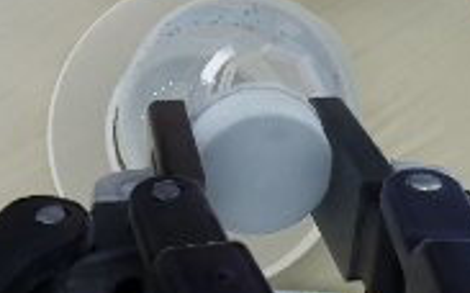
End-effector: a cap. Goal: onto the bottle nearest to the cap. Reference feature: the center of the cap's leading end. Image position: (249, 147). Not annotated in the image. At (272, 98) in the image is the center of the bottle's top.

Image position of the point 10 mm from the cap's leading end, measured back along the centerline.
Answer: (259, 171)
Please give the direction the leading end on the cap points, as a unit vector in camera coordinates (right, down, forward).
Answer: [-0.02, -0.53, 0.85]
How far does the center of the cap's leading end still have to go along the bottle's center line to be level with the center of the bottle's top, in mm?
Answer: Hard to tell from nearly end-on: roughly 0 to 18 mm. A side view would settle it.
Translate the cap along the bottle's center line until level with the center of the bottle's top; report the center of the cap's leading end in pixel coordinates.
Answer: (239, 148)
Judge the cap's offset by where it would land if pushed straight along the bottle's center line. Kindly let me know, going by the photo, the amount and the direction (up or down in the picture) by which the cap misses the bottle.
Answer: Down, 11 mm
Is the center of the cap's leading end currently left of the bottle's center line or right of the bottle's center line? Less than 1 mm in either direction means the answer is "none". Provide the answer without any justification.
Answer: Left
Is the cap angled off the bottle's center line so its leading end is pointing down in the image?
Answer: No
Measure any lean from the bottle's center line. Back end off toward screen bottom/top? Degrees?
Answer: Toward screen bottom, 28°
